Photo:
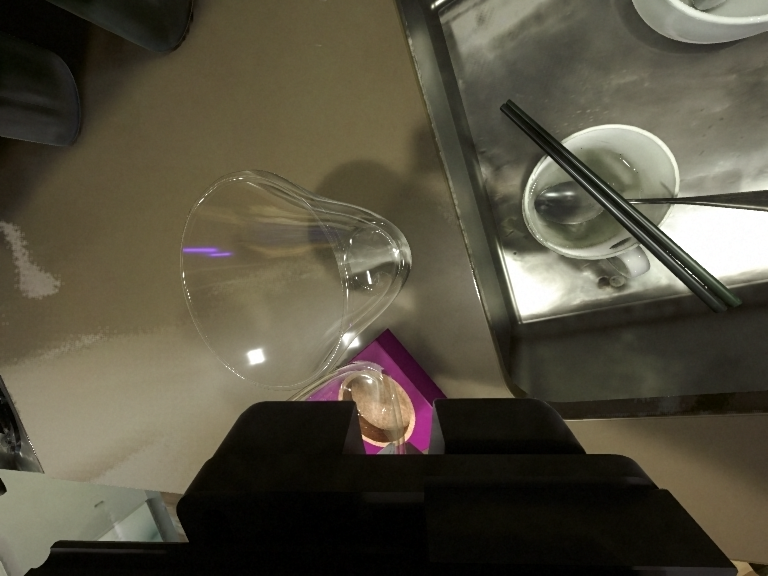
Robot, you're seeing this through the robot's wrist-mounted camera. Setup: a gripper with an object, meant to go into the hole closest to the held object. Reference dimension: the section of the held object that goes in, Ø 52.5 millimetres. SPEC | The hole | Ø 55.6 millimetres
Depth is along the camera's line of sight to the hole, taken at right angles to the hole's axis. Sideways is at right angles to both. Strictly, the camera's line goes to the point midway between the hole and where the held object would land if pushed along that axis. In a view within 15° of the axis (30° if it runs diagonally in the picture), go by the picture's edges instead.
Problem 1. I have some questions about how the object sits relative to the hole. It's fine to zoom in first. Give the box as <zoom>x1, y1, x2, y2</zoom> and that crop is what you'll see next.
<zoom>280, 240, 500, 460</zoom>
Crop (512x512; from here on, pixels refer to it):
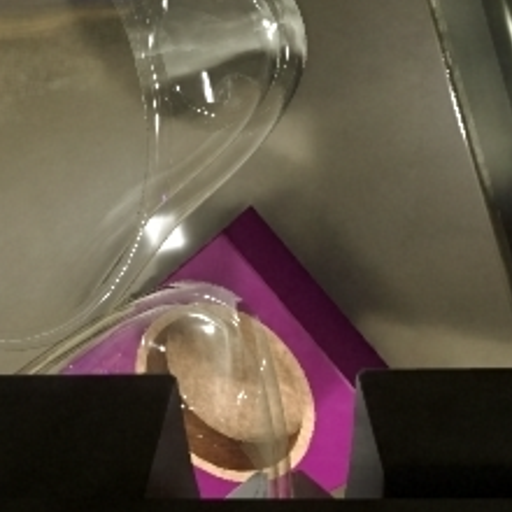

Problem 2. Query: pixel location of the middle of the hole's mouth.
[220, 394]

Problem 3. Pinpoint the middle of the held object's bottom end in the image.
[196, 346]

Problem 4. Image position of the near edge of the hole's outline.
[265, 338]

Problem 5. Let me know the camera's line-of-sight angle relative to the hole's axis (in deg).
42°

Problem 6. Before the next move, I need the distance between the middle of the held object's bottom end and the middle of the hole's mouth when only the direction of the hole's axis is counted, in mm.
5.8 mm

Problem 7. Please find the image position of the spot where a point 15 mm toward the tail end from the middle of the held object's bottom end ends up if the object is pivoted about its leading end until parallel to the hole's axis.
[173, 373]

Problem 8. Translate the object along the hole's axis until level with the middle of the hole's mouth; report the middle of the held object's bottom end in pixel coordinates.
[205, 337]

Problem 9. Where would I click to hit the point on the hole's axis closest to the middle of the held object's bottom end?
[212, 404]

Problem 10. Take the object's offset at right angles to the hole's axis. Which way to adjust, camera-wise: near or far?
Far.

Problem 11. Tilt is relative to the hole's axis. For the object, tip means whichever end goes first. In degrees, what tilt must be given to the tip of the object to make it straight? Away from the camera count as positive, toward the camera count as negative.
-9°

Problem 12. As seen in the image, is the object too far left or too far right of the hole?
Too far left

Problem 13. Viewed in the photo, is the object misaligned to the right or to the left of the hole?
Left
